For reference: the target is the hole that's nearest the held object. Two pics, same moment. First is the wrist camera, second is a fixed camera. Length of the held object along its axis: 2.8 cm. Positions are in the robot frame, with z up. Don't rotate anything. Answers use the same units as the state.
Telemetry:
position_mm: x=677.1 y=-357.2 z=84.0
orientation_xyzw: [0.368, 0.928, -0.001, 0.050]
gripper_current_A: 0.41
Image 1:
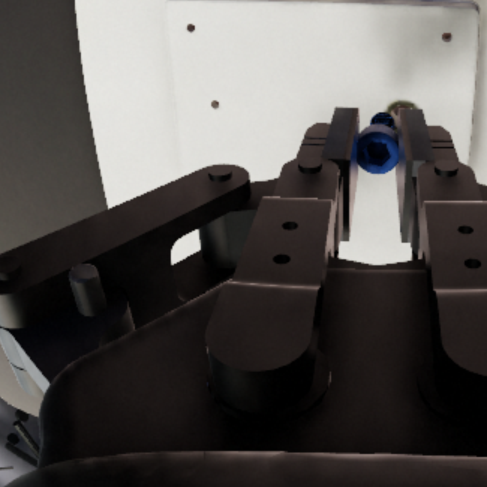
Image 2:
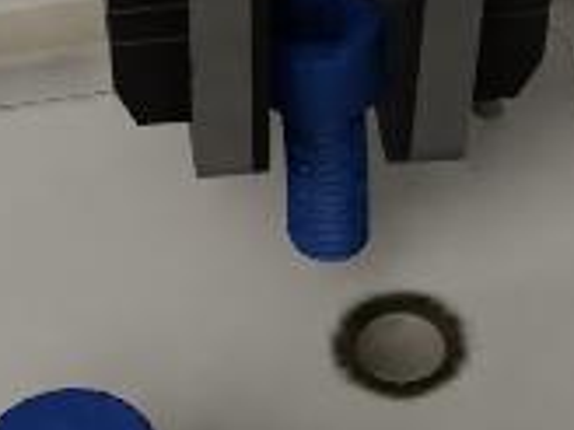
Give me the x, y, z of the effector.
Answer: x=677.1 y=-357.2 z=84.0

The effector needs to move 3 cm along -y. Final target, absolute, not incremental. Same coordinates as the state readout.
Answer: x=677.1 y=-387.2 z=84.0

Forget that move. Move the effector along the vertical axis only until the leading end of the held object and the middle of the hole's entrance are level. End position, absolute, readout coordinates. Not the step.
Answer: x=677.1 y=-357.2 z=69.8
